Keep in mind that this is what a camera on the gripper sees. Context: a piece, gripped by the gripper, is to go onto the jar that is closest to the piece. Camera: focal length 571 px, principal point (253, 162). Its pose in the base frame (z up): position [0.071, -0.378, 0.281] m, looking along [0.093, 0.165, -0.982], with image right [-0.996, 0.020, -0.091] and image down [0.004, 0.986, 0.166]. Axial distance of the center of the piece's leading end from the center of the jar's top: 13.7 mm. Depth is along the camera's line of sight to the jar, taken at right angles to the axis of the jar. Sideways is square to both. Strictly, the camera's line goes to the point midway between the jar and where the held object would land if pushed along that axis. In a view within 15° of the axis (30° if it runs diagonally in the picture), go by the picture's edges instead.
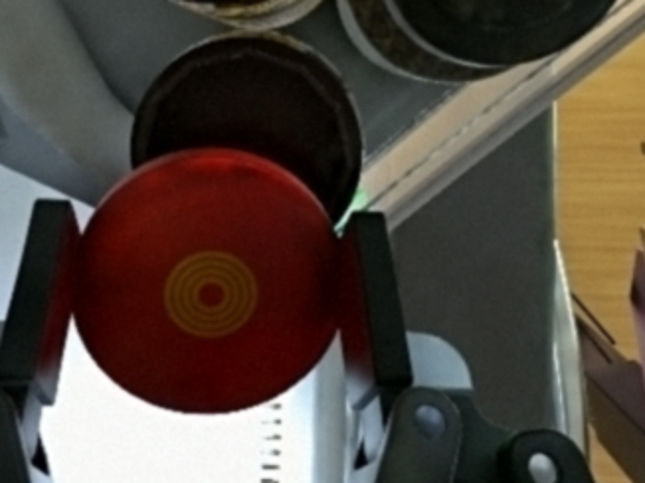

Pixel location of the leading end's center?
(210, 275)
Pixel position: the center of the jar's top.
(241, 160)
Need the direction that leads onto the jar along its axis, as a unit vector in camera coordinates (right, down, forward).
[0.09, -0.17, 0.98]
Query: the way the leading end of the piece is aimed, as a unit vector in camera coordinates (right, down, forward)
[-0.08, -0.21, 0.97]
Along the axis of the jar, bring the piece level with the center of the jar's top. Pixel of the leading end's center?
(219, 256)
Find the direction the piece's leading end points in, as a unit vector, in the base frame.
[0.17, -0.05, -0.98]
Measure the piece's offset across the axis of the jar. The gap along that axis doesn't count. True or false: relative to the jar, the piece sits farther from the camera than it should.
True
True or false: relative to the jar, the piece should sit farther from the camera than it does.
False
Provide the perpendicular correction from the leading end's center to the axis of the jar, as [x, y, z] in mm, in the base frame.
[-6.6, -26.2, 0.0]
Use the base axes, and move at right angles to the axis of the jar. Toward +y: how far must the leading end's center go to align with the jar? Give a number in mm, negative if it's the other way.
-26.2
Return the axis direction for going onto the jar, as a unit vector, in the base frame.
[0.00, 0.00, -1.00]
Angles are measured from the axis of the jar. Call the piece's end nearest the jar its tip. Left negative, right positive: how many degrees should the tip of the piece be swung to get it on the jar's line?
10°
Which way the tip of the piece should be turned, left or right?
It should be turned to the right.
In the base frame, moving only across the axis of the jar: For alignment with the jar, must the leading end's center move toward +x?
no
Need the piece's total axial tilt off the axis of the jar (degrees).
10°
